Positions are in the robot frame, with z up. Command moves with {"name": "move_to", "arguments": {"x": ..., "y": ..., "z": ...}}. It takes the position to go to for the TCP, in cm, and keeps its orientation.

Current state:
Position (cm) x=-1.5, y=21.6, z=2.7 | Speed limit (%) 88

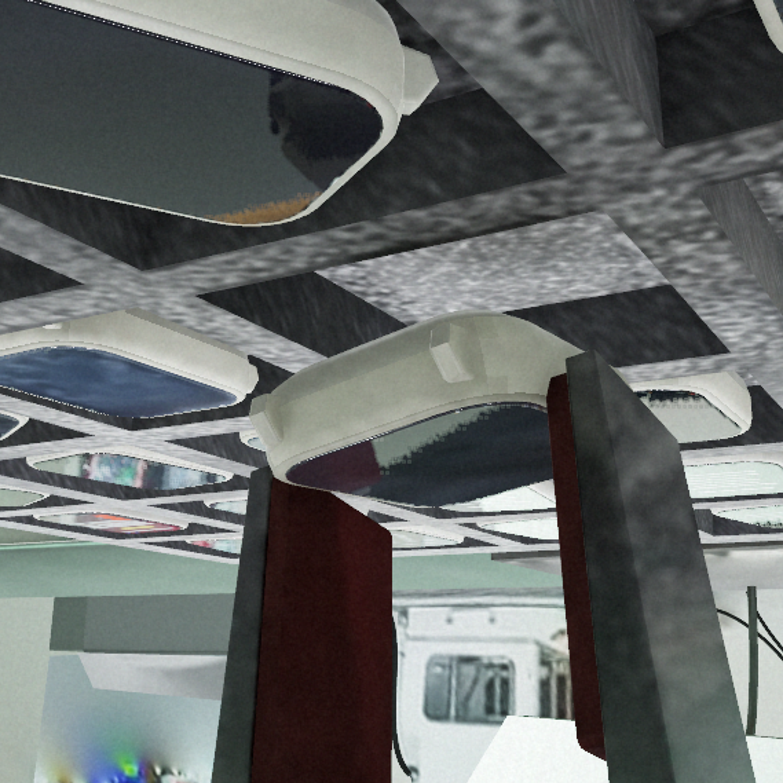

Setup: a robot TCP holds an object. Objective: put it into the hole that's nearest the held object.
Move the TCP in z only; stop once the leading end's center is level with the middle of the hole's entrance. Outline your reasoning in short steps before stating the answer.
Now at x=-1.5, y=21.6, z=2.7
Move by x=0.0, y=0.0, z=-1.1
x: -1.5 + 0.0 = -1.5
y: 21.6 + 0.0 = 21.6
z: 2.7 - 1.1 = 1.6
Final answer: {"name": "move_to", "arguments": {"x": -1.5, "y": 21.6, "z": 1.6}}
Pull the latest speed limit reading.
88%
